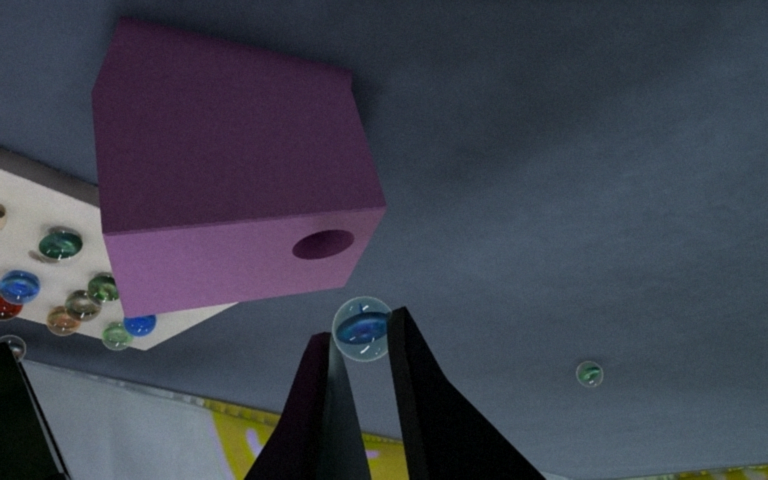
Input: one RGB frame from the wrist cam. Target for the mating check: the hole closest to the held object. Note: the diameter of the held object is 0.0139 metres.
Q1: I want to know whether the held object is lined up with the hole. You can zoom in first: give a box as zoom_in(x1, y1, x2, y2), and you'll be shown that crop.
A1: zoom_in(270, 200, 460, 390)
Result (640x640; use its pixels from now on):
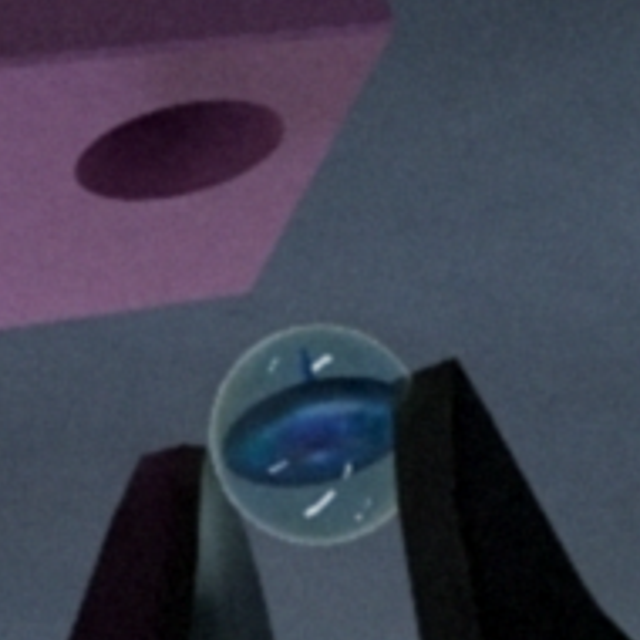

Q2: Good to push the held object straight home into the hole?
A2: Not yet. Tilt the held object's rear end 16 degrees away from the viewer, pivoting on its leading end. Shift the held object 4.2 mm to the left and 3.1 mm toward the viewer. Then slide it straight in.
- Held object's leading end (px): (296, 346)
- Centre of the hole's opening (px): (180, 152)
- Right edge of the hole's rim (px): (284, 125)
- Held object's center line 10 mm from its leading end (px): (329, 474)
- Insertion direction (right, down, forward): [-0.26, -0.88, 0.40]
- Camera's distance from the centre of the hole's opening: 13.4 cm
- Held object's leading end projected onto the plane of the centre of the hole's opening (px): (245, 154)
